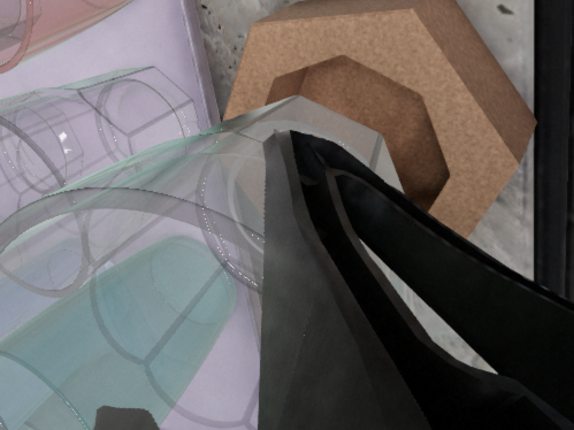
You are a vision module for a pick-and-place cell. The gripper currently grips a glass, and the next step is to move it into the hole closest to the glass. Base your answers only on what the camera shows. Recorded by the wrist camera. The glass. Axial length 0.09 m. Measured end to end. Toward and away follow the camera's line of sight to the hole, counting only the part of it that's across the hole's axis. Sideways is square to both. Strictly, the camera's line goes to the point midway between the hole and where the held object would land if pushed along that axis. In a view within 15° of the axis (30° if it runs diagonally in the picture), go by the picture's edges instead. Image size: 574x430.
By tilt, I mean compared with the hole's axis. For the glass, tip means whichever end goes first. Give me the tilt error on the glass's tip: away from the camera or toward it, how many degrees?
Away from the camera, 12°
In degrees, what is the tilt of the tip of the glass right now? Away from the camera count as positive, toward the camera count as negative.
+12°
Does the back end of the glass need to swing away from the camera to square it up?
Yes
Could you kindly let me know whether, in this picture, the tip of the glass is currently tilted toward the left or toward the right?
The tip is tilted toward the left.
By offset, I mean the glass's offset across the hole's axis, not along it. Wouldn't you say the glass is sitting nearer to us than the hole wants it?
Yes
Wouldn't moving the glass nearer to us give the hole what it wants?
No
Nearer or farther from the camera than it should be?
nearer
